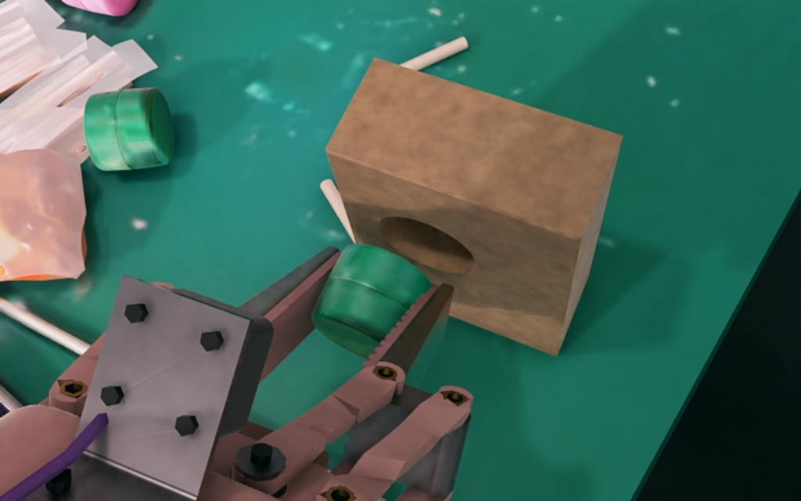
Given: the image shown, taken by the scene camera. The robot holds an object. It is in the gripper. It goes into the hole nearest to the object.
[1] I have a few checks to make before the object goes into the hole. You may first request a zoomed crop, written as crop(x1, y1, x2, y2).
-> crop(250, 130, 530, 410)
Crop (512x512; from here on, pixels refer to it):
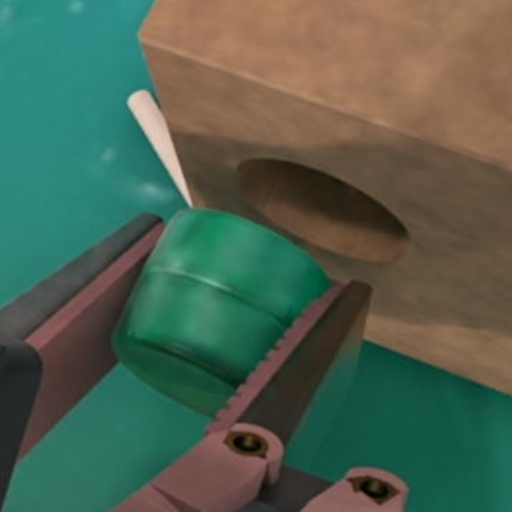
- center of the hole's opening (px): x=322, y=211
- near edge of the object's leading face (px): x=267, y=225
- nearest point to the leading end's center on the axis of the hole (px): x=297, y=262
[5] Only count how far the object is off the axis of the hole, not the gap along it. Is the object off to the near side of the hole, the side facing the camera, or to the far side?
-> far
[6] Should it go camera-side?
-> Yes.
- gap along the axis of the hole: 10 mm
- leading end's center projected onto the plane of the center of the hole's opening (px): x=279, y=203
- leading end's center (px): x=254, y=254
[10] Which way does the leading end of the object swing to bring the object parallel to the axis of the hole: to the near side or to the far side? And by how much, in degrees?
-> 0 deg
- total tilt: 1 deg
